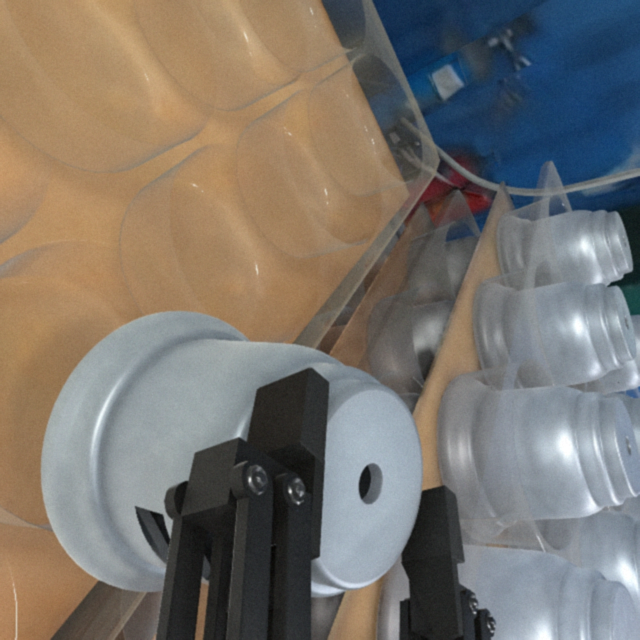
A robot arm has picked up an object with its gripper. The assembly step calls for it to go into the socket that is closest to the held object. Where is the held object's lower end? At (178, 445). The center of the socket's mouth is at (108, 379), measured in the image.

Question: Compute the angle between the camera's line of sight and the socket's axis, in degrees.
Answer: 32°

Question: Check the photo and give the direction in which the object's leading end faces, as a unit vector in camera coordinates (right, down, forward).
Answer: [-0.74, 0.04, 0.67]

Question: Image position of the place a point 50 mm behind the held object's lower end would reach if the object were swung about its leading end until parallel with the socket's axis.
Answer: (288, 432)

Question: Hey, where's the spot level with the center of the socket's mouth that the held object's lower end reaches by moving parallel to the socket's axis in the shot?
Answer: (148, 448)

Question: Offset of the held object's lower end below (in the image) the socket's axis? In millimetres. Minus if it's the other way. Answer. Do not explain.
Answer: 26.4

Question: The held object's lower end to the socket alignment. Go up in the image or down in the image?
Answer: Up

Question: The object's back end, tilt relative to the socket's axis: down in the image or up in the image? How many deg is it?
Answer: Down, 10°

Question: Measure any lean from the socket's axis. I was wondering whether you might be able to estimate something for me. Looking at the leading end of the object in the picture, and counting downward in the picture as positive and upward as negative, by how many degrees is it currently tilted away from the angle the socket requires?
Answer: -10°

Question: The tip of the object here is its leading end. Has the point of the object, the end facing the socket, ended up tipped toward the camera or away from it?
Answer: Away from it

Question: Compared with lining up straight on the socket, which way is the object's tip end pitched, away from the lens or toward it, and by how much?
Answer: Away from the lens, 5°

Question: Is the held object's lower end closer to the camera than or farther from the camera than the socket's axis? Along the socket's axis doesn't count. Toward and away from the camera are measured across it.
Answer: Farther

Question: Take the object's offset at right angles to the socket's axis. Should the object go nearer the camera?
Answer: Yes
